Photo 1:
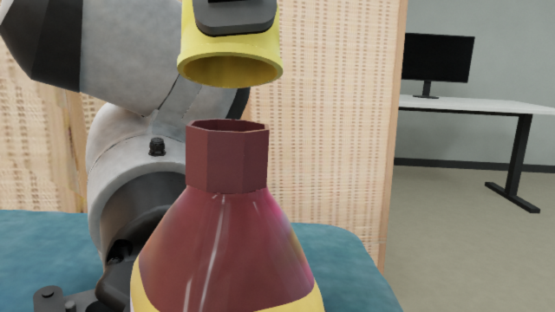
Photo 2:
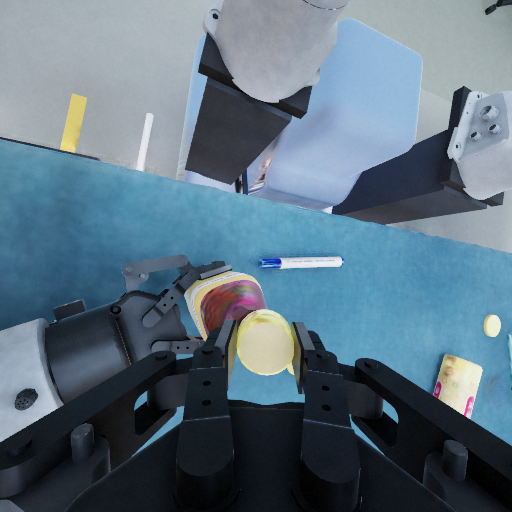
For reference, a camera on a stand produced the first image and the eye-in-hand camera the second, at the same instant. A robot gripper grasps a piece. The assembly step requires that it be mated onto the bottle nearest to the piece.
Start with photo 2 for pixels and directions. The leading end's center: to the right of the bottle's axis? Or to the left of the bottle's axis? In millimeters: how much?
1 mm right
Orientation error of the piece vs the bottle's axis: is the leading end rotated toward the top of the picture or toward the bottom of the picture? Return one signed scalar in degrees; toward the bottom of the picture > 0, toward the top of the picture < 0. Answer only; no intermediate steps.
0
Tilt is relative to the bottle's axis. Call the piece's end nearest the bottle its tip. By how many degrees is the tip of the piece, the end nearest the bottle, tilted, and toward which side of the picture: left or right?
21° to the right
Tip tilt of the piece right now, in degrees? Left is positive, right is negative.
-21°
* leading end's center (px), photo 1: [230, 74]
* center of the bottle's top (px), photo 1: [229, 124]
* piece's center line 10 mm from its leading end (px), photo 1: [231, 43]
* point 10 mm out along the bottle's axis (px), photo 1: [230, 93]
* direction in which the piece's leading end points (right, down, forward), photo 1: [0.01, 0.99, -0.12]
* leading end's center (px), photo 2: [264, 335]
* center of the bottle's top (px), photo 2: [254, 329]
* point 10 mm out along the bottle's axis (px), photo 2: [259, 333]
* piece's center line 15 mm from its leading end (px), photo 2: [264, 343]
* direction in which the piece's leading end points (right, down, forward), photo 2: [0.02, 0.01, 1.00]
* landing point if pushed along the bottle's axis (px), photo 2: [255, 329]
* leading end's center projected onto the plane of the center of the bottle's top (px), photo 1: [229, 125]
